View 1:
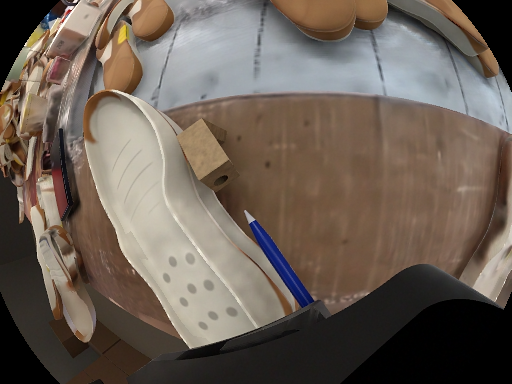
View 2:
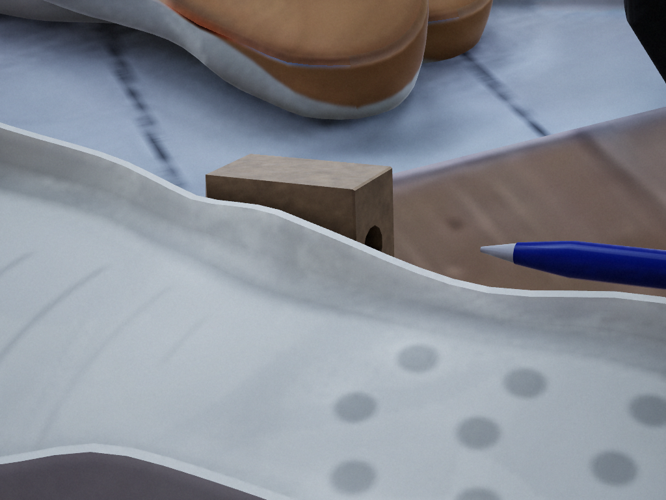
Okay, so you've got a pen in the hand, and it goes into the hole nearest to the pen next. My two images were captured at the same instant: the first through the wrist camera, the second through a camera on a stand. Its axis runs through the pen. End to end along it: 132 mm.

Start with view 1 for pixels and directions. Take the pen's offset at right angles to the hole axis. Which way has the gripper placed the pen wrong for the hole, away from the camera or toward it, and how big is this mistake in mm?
Toward the camera, 2 mm.

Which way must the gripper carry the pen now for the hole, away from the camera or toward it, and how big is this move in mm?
Away from the camera, 2 mm.

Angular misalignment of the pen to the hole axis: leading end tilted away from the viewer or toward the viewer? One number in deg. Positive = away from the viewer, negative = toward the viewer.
0

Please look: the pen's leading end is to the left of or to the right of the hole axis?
right

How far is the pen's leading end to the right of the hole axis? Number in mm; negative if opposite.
3
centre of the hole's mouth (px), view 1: (221, 180)
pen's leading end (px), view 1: (244, 210)
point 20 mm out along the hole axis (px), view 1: (237, 207)
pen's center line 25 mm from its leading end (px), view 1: (269, 248)
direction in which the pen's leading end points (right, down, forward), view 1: [-0.54, -0.78, 0.31]
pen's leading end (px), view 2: (481, 249)
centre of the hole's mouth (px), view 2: (373, 247)
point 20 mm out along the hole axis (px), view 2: (457, 258)
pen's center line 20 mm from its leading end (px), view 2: (571, 259)
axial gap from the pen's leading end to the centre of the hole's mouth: 25 mm
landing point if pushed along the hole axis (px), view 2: (377, 237)
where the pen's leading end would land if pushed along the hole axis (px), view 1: (223, 177)
